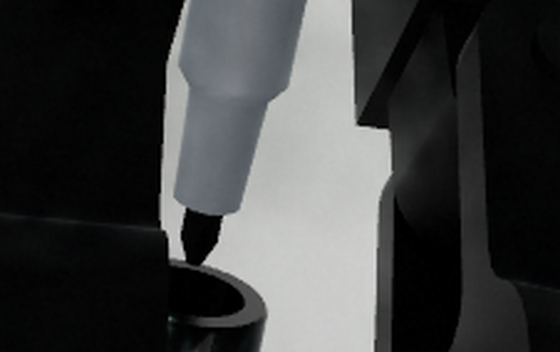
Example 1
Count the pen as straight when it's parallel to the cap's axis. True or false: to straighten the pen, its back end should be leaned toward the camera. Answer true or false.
false

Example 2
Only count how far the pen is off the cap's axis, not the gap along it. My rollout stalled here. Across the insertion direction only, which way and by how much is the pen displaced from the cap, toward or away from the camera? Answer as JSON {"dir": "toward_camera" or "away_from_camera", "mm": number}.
{"dir": "away_from_camera", "mm": 1.6}

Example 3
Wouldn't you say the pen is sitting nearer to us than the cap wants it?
No
